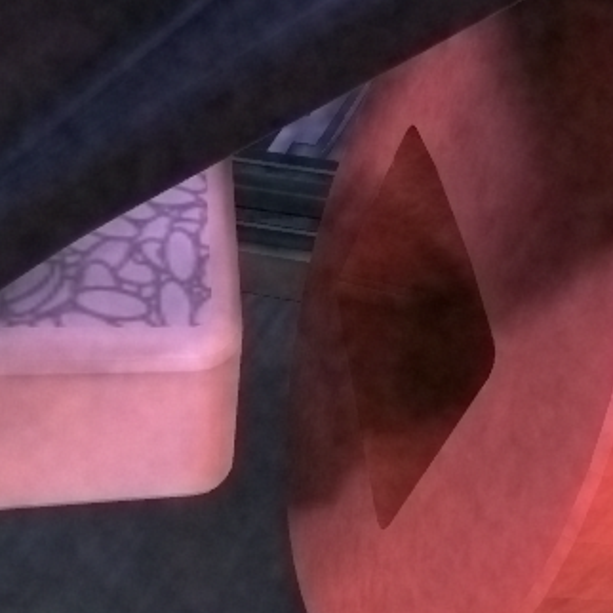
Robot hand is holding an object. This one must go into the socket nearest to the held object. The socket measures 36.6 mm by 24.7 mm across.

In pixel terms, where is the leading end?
[230, 256]

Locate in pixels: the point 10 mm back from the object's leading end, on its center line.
[104, 253]

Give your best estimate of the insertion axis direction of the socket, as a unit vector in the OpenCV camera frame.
[0.86, 0.16, 0.48]

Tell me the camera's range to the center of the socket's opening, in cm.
7.8 cm

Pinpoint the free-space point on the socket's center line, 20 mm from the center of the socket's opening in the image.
[188, 265]

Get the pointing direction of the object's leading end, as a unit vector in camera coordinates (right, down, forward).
[0.94, -0.03, 0.35]

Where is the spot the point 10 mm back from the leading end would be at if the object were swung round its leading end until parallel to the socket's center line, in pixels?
[105, 228]

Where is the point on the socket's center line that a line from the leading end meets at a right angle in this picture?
[225, 273]

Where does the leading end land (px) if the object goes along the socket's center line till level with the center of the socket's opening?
[404, 296]

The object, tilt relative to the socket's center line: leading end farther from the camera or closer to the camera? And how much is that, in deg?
Closer, 7°

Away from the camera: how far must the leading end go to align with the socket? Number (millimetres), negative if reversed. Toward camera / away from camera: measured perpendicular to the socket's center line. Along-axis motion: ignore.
+0.7

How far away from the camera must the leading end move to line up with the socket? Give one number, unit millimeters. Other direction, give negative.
+0.7

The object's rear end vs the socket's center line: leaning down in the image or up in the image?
Down

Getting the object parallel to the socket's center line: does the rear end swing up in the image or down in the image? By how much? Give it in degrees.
Up, 12°

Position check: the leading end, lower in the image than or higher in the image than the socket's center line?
Higher

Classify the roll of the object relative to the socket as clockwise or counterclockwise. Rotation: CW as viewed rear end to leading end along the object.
Clockwise
